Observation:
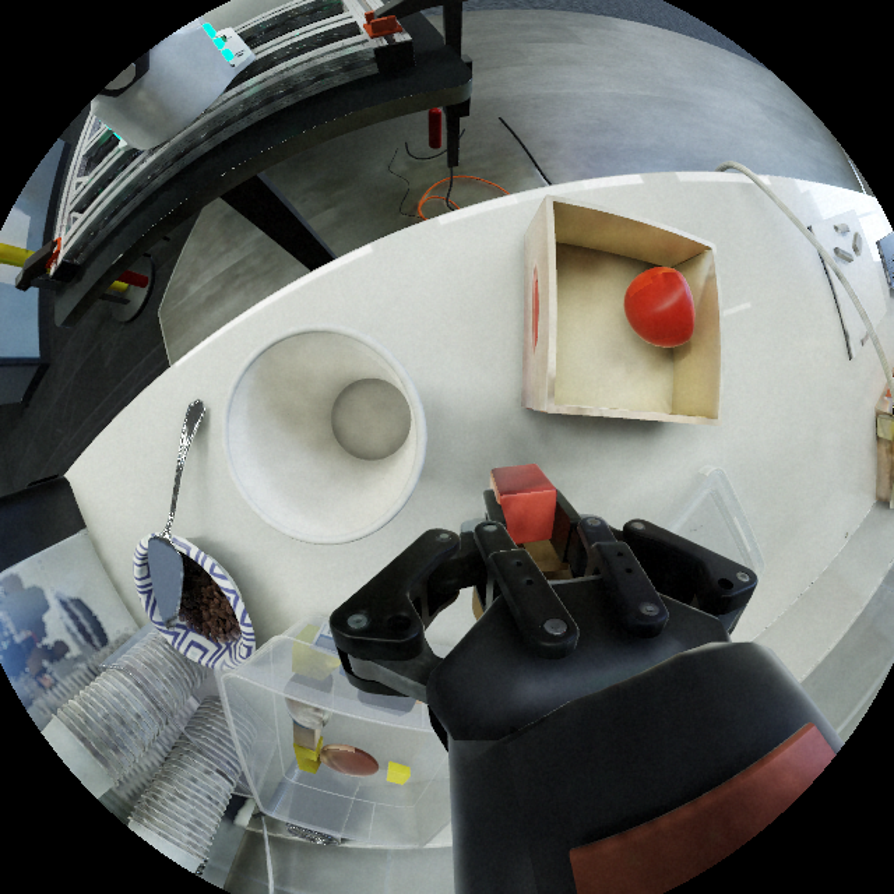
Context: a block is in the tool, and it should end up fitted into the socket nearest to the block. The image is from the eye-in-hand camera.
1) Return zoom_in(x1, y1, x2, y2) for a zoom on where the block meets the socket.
zoom_in(380, 410, 630, 660)
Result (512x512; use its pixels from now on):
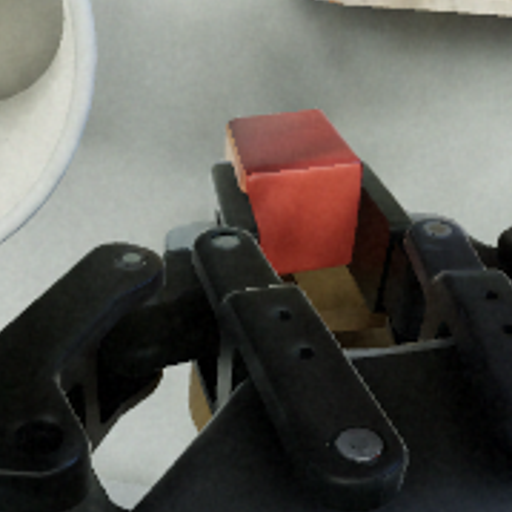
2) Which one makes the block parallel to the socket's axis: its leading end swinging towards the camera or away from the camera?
towards
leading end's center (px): (286, 239)
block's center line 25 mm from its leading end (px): (288, 146)
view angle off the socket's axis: 65°
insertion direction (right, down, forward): [-0.02, 0.99, 0.16]
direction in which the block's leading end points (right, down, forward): [0.06, 0.96, 0.27]
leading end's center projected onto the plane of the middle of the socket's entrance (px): (282, 280)
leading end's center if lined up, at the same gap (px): (367, 246)
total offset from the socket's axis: 21 mm
